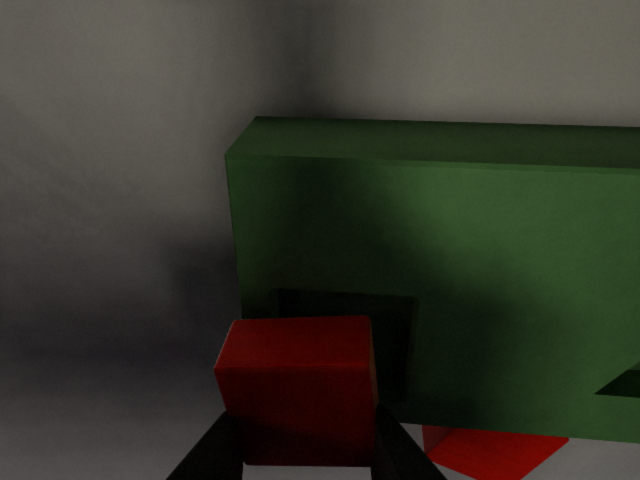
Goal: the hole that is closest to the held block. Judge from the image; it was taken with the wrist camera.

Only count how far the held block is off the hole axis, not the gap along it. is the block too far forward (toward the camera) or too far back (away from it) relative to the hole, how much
too far back, 3.4 mm
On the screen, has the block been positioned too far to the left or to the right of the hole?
It has been positioned too far to the left.
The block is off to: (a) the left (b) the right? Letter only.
a
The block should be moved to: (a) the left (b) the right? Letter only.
b
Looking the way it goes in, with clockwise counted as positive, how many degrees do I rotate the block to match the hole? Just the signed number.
+8
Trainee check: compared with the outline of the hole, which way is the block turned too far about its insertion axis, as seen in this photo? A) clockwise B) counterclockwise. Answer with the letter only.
B
